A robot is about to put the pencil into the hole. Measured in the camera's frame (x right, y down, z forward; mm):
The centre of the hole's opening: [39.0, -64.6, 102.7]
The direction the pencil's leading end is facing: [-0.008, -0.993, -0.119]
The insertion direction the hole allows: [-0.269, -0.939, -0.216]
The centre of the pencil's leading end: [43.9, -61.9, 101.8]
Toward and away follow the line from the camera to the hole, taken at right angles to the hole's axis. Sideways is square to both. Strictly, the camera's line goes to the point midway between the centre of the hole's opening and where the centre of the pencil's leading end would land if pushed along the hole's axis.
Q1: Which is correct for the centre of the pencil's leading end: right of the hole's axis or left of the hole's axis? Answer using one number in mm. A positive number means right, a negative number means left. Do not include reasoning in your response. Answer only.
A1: 4.3
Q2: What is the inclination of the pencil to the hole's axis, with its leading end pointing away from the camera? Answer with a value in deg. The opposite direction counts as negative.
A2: 12
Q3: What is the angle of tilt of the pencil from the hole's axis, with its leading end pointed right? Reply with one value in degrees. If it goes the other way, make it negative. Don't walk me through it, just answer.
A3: 11
